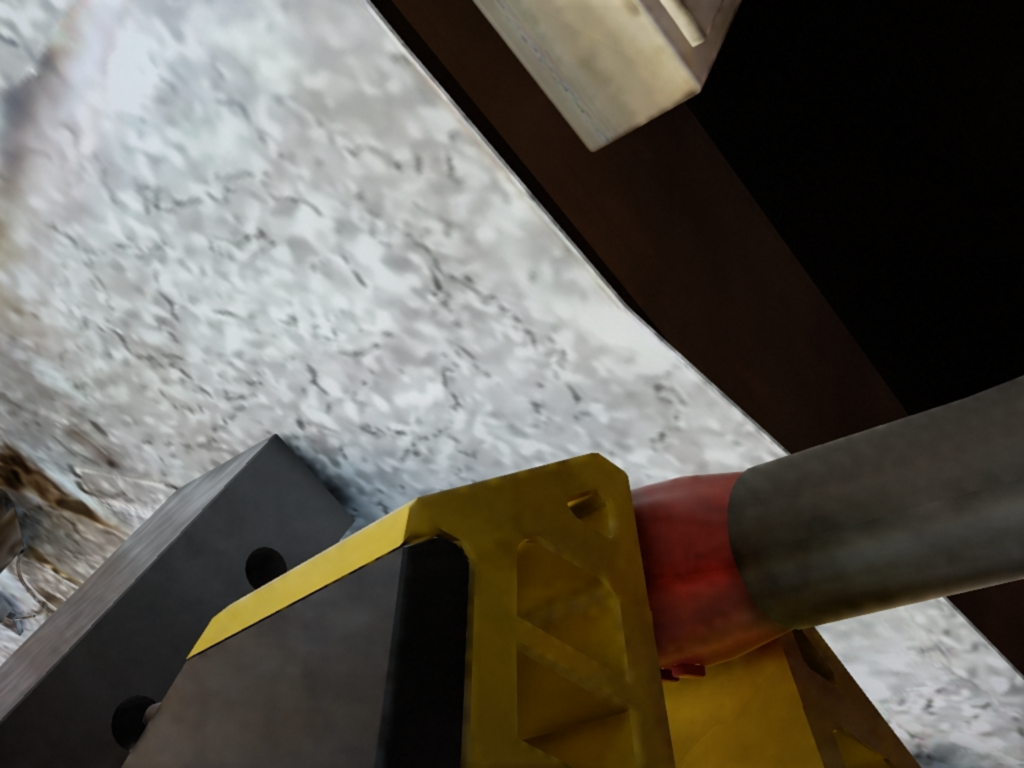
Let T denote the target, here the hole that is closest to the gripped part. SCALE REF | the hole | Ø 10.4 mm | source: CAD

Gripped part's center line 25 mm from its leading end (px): [198, 706]
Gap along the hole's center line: 2.3 mm
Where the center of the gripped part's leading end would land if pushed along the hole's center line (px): [137, 722]
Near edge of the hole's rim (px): [111, 730]

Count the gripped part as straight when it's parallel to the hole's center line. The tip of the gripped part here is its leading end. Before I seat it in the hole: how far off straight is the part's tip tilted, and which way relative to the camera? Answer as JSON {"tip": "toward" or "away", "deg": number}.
{"tip": "away", "deg": 2.4}

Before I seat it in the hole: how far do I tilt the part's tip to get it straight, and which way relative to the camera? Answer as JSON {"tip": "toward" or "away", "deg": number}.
{"tip": "toward", "deg": 2.4}
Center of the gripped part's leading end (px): [142, 721]
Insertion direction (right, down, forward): [-0.67, 0.33, 0.67]
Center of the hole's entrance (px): [138, 723]
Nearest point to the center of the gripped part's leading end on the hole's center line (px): [143, 722]
